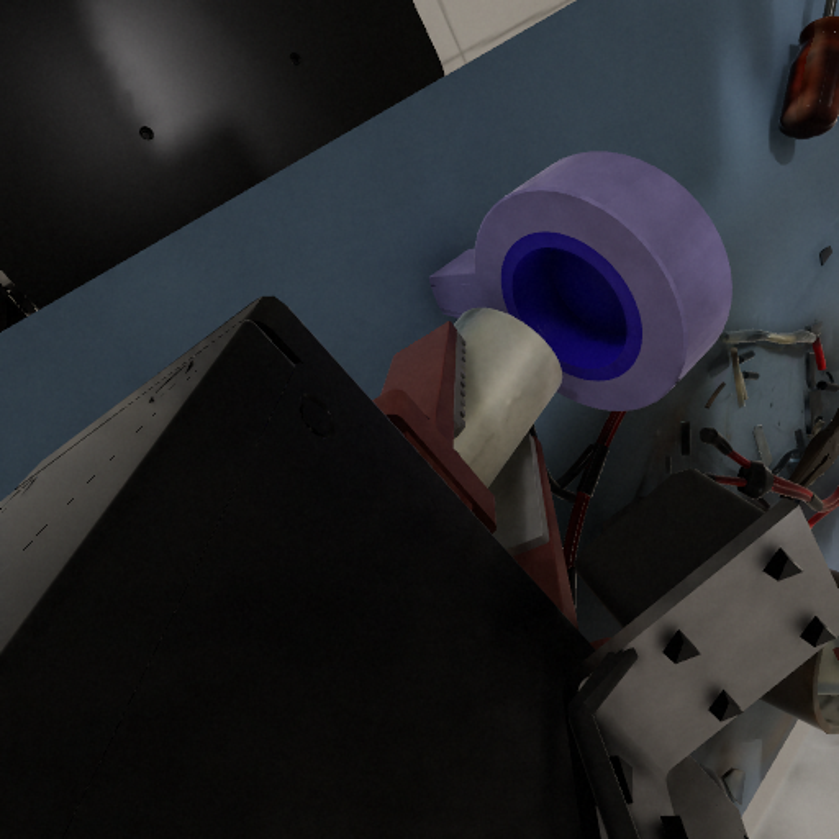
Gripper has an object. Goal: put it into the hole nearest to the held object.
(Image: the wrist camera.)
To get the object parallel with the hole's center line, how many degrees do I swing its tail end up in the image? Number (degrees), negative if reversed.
11.2
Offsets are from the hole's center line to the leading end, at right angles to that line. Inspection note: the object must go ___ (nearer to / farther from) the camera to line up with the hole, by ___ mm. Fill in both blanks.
Nearer to, 20.0 mm
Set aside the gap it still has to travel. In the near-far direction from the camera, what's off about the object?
It's too far from the camera.
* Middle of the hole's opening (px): (565, 311)
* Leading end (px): (509, 352)
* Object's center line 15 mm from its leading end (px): (481, 388)
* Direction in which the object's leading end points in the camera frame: [0.59, -0.74, 0.32]
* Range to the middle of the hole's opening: 16.0 cm
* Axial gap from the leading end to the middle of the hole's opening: 0.91 cm
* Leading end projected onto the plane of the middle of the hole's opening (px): (528, 335)
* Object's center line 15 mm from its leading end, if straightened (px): (475, 380)
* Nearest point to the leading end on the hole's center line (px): (544, 329)
